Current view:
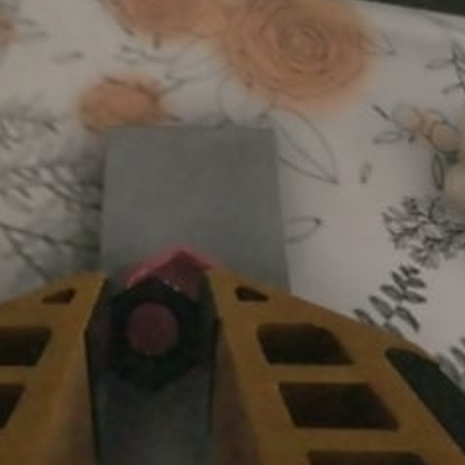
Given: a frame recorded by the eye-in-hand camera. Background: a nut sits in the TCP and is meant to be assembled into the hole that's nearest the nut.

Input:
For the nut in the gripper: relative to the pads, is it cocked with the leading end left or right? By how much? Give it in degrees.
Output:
0°
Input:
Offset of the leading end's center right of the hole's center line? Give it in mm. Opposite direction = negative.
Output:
-6.0
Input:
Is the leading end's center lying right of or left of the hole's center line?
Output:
left
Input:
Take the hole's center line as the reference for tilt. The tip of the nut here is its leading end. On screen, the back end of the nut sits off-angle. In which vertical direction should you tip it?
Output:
Up
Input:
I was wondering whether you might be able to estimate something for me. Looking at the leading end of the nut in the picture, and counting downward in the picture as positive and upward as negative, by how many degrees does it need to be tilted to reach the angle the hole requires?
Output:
+10°
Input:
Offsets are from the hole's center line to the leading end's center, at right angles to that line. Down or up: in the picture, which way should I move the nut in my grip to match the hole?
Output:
up
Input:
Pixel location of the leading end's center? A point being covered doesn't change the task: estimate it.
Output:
x=152, y=326
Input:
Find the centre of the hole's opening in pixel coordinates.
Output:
x=181, y=308
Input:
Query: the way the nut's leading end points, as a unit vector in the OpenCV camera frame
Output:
[0.01, 0.26, 0.96]
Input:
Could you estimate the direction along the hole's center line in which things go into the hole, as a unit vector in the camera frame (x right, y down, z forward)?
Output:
[-0.03, 0.42, 0.90]
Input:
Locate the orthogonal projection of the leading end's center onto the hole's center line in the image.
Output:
x=182, y=305
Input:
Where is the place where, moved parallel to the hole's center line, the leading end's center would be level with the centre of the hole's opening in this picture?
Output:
x=152, y=328
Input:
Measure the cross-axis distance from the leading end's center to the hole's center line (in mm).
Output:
7.2 mm
